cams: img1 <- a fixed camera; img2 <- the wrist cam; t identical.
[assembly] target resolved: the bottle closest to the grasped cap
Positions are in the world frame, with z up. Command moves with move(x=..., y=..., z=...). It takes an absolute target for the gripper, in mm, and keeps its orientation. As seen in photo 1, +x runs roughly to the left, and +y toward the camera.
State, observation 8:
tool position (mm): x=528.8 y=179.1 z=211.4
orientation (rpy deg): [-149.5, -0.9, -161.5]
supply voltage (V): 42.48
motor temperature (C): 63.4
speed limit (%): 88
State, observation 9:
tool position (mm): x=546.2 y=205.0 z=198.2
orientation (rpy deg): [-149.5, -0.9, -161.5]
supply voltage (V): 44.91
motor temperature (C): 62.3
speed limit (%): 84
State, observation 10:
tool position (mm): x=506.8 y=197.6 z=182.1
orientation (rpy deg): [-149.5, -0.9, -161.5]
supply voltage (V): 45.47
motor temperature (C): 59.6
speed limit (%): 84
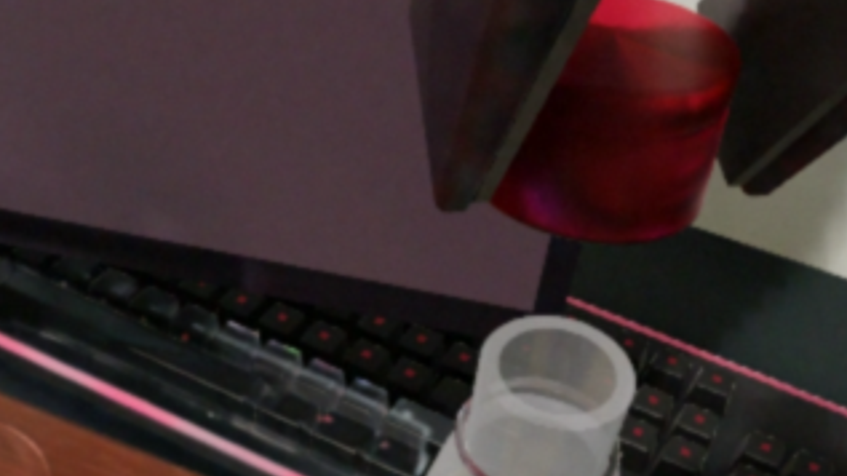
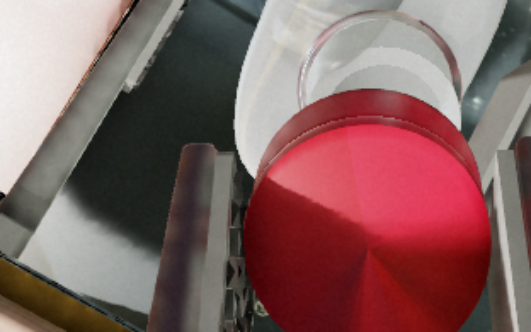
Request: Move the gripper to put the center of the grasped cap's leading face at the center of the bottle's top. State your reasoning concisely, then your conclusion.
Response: Now at x=506.8 y=197.6 z=182.1
Move by x=-3.1 y=-0.2 z=-34.8
x: 506.8 - 3.1 = 503.7
y: 197.6 - 0.2 = 197.4
z: 182.1 - 34.8 = 147.3
Answer: move(x=503.7, y=197.4, z=147.3)

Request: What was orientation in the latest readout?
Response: [-149.5, -0.9, -161.5]
